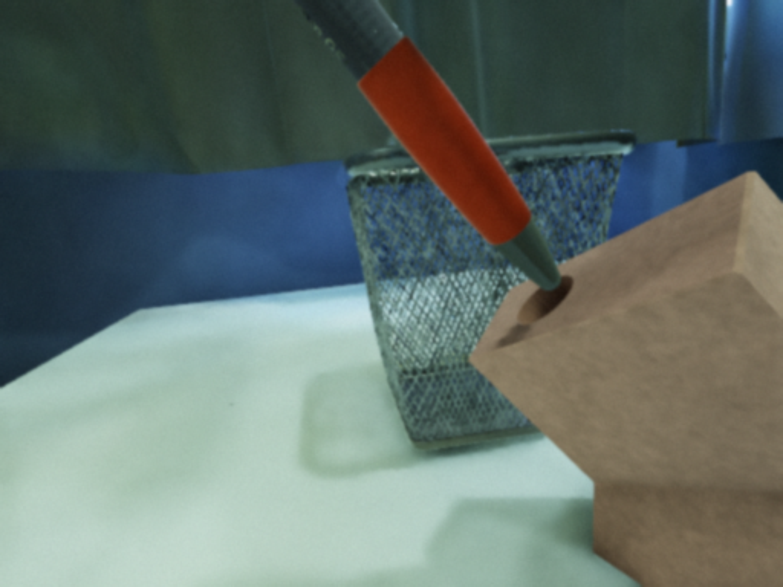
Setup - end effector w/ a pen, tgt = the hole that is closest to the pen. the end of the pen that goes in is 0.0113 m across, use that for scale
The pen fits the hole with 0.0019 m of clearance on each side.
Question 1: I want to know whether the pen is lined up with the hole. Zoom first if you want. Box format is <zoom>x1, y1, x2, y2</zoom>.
<zoom>430, 80, 710, 360</zoom>
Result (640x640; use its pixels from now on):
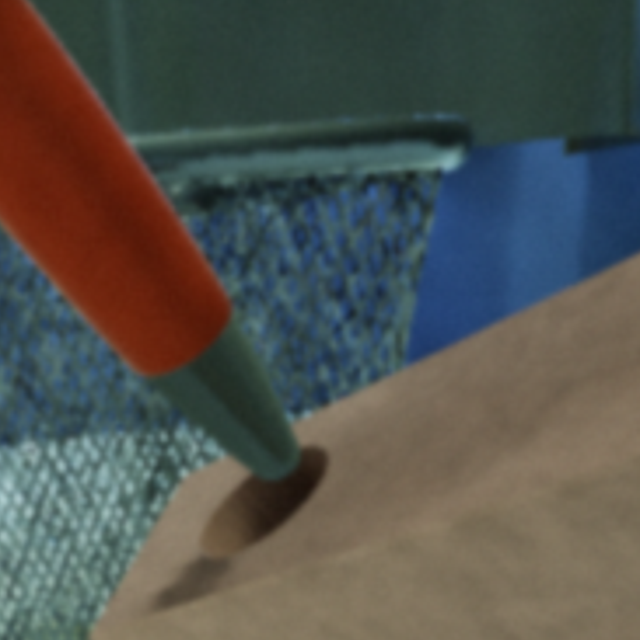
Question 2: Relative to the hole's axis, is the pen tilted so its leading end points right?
No
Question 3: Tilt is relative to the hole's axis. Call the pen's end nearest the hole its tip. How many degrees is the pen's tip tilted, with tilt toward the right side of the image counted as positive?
-5°
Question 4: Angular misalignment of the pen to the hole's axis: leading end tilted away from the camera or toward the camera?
Away
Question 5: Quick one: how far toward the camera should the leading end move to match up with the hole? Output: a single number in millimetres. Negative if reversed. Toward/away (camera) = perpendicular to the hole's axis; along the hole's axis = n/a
-1.3
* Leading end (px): (281, 465)
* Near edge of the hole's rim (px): (281, 525)
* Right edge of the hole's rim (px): (323, 448)
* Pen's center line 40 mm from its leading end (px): (19, 126)
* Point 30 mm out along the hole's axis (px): (42, 279)
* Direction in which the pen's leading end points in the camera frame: [0.65, 0.65, 0.38]
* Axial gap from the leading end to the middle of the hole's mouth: 1.9 mm
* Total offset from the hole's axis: 3.9 mm
